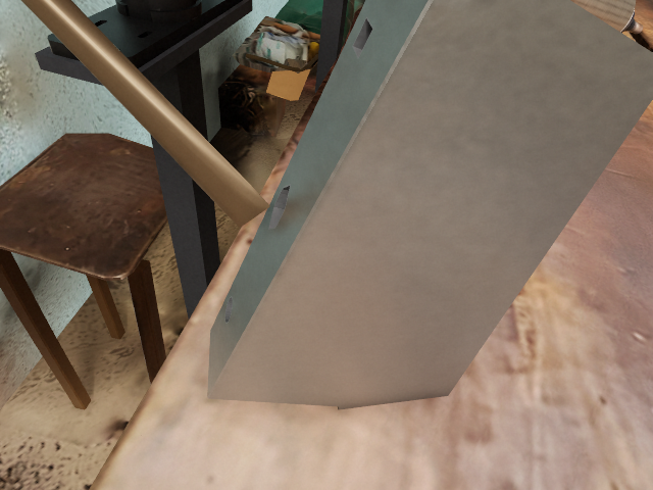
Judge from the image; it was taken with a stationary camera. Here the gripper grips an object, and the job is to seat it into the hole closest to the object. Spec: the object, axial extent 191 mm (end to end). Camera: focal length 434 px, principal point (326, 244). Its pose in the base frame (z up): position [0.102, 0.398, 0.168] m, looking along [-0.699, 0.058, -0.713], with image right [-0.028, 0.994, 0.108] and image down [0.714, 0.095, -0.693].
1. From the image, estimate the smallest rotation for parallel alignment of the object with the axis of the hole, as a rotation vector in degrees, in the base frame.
[23, 11, 20]
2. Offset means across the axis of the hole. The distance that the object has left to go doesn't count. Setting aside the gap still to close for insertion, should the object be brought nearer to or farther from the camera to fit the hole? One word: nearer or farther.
nearer
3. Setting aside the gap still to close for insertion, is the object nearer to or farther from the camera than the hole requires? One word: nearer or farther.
farther
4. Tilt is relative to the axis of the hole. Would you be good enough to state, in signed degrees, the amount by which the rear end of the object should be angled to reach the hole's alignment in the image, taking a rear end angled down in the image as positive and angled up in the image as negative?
+32.5°
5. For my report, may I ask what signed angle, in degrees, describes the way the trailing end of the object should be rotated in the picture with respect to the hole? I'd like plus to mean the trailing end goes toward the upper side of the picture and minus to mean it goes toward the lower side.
-32.5°
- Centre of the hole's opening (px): (279, 207)
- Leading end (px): (254, 217)
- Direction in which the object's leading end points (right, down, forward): [0.63, 0.69, 0.36]
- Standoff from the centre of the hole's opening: 3.8 mm
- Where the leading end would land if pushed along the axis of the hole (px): (267, 220)
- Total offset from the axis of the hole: 10.0 mm
